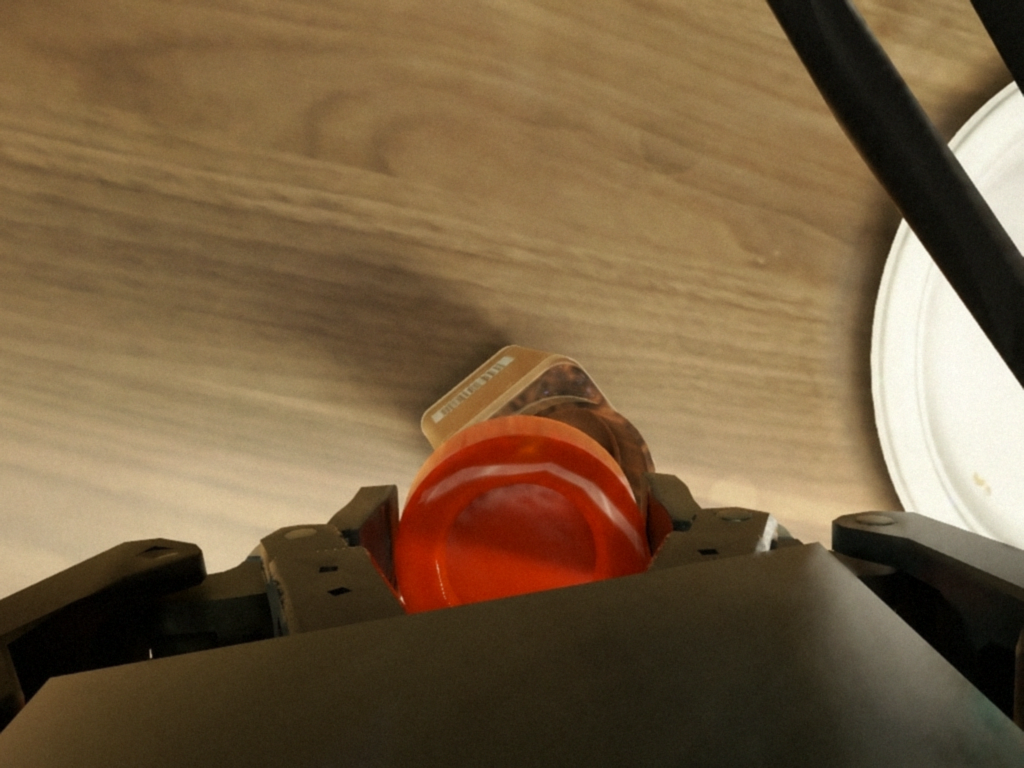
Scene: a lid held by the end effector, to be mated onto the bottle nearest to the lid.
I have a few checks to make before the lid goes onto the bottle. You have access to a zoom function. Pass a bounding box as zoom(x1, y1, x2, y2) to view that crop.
zoom(220, 150, 820, 750)
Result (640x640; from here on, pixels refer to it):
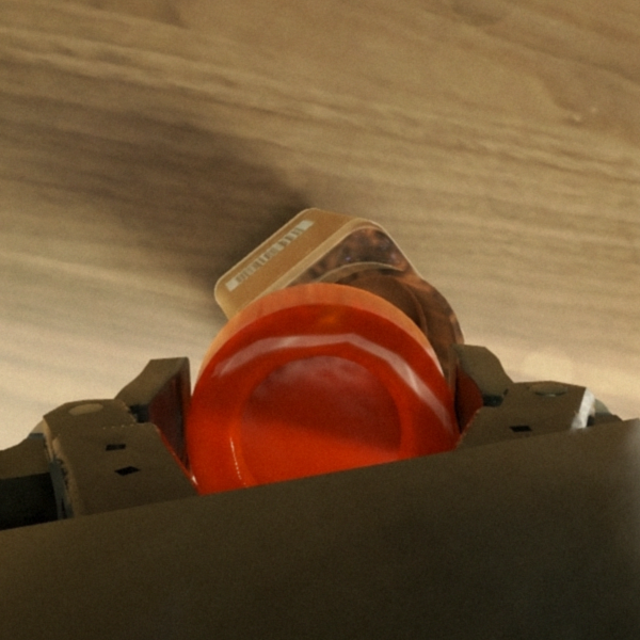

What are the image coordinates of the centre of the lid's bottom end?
(320, 406)

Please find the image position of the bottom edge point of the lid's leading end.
(320, 526)

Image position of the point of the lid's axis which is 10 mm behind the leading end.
(320, 425)

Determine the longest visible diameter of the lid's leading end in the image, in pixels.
252 px

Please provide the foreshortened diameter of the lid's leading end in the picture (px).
242 px

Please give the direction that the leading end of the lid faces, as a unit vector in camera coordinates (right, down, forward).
[0.00, -0.15, 0.99]

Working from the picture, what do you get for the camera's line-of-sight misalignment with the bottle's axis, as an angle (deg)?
17°

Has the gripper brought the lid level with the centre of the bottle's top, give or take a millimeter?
No

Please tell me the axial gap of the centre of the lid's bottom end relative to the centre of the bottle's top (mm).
33 mm

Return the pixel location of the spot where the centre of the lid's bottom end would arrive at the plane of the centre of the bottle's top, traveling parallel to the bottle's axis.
(292, 369)

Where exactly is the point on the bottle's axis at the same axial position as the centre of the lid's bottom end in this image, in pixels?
(423, 389)

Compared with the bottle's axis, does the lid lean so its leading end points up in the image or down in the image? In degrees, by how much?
Up, 4°

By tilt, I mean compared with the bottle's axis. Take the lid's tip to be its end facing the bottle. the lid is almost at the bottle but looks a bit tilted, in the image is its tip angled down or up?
its tip is angled up.

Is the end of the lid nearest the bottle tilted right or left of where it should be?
right

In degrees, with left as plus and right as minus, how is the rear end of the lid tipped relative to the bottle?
+10°

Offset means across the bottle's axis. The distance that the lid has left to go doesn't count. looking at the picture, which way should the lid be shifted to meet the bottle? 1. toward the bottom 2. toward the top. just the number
2

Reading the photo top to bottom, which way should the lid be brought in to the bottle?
Toward the top
